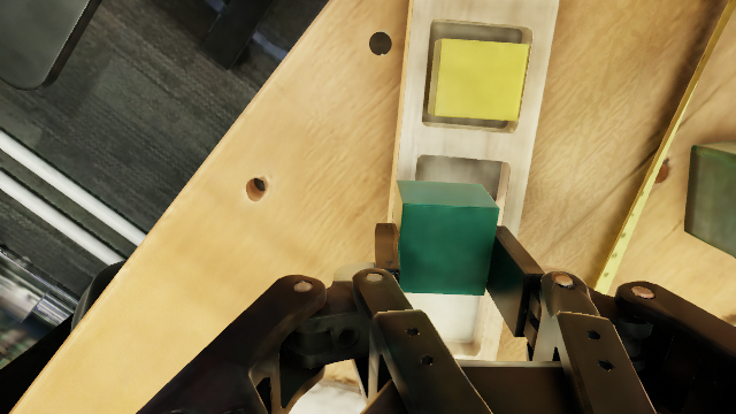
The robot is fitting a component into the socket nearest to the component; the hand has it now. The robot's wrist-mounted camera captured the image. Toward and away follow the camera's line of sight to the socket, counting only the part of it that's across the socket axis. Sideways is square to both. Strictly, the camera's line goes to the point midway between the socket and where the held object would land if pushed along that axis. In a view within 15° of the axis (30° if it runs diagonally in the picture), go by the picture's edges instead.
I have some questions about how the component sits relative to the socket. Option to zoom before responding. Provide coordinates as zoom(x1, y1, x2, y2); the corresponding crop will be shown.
zoom(320, 140, 590, 410)
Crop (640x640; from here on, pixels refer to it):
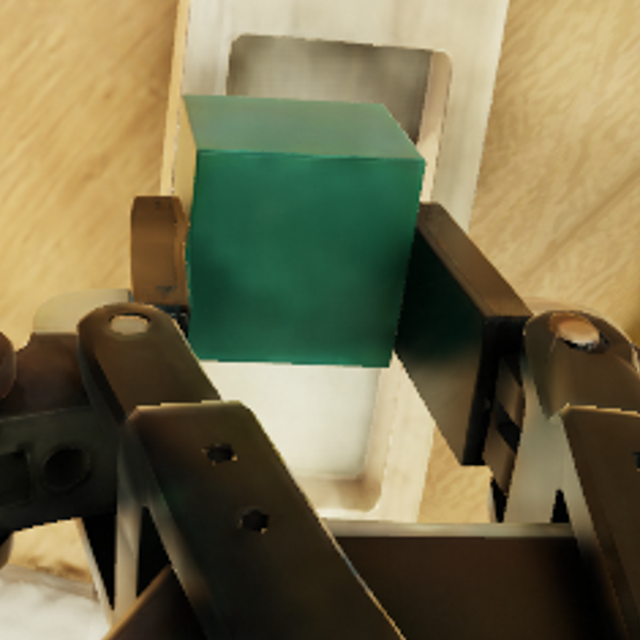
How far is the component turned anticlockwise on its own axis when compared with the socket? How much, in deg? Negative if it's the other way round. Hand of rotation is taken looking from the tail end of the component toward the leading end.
+1
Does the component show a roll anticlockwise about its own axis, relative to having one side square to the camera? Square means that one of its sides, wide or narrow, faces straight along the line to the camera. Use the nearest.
no
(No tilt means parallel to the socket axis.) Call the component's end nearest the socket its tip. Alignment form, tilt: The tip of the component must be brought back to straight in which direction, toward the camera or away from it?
The tip must be brought back 6° away from the camera.
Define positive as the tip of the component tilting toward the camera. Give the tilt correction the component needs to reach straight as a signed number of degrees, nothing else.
-6
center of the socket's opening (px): (327, 154)
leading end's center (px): (271, 195)
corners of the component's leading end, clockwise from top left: (181, 92), (385, 101), (354, 291), (164, 284)
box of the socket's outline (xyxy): [206, 32, 456, 268]
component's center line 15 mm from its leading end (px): (287, 237)
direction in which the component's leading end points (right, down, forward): [-0.03, -0.38, 0.92]
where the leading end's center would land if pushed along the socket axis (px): (260, 170)
